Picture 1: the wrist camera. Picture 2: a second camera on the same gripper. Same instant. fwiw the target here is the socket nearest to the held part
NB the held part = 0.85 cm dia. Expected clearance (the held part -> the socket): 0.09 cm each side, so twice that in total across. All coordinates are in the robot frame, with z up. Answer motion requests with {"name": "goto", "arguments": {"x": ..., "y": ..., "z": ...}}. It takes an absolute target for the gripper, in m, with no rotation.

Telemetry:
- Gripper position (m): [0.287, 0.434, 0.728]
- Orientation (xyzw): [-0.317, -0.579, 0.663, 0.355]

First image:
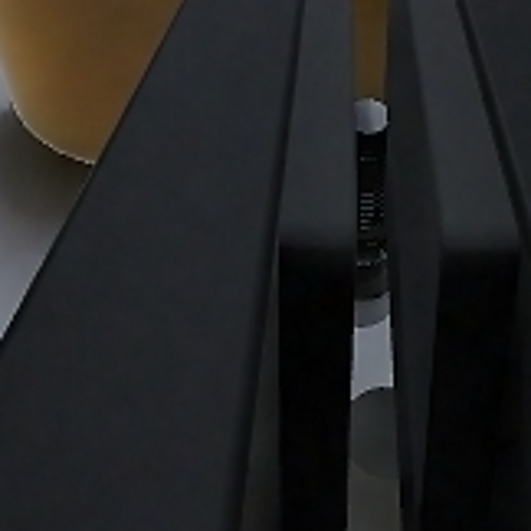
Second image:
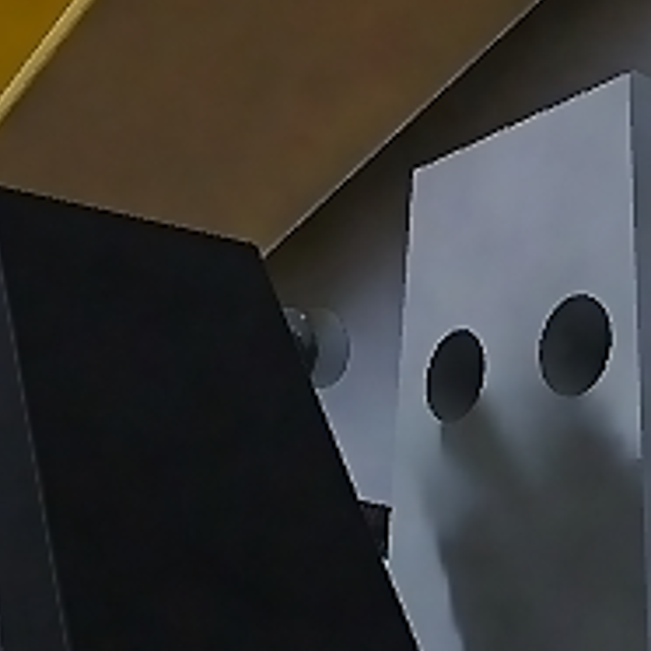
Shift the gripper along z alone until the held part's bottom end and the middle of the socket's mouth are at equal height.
{"name": "goto", "arguments": {"x": 0.287, "y": 0.434, "z": 0.713}}
